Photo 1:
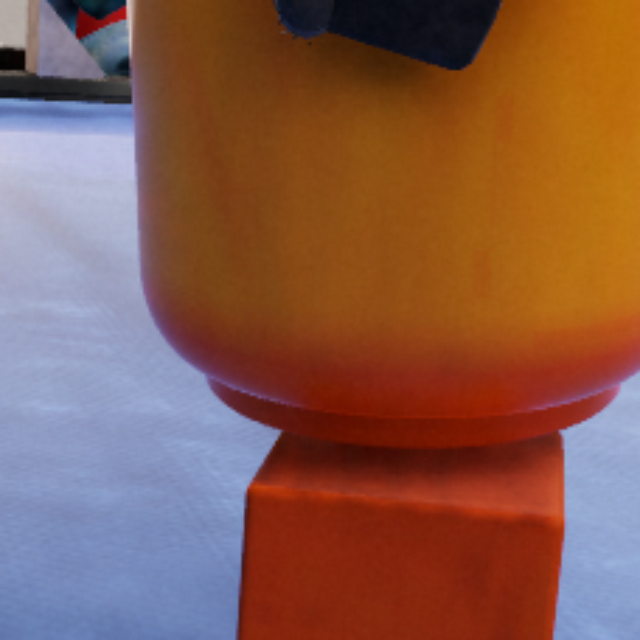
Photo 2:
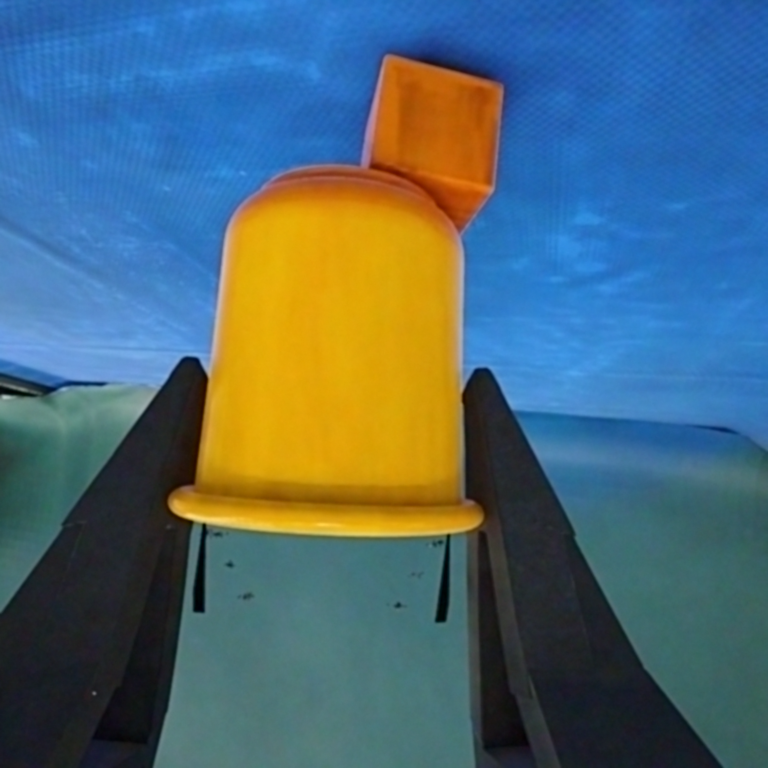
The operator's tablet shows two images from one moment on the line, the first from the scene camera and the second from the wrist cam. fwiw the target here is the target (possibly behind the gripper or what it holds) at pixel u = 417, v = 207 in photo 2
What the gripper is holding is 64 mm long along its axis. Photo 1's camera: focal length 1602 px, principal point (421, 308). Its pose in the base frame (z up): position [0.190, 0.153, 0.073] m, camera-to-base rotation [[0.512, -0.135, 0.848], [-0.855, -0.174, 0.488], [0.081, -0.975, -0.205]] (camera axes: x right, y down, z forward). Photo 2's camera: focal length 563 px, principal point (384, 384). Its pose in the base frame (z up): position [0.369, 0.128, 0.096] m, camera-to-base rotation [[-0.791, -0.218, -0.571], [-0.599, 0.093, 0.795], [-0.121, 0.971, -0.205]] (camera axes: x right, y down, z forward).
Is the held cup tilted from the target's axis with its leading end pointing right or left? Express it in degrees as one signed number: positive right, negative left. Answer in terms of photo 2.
-4
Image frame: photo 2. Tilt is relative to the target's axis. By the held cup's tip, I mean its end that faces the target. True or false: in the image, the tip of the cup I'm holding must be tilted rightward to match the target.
True
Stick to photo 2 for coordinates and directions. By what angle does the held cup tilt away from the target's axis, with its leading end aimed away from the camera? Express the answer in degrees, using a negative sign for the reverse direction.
-4
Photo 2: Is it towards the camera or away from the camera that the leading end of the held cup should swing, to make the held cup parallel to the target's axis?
away
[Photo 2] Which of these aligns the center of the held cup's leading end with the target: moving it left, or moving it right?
right
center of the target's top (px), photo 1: (417, 453)
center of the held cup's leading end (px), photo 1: (413, 375)
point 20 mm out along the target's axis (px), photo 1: (437, 218)
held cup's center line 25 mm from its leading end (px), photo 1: (419, 105)
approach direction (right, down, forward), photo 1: [-0.08, 0.98, 0.20]
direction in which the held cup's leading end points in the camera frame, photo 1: [-0.02, 0.96, 0.28]
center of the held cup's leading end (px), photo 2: (349, 211)
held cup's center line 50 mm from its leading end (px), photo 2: (333, 445)
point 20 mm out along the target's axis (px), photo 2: (407, 294)
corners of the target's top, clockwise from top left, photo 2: (368, 162), (496, 190), (456, 243), (351, 222)
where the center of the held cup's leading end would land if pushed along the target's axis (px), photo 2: (350, 198)
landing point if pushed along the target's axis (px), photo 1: (410, 407)
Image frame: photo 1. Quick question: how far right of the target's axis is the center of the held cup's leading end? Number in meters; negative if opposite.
-0.0010
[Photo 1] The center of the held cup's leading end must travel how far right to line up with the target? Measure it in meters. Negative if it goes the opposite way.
+0.0010
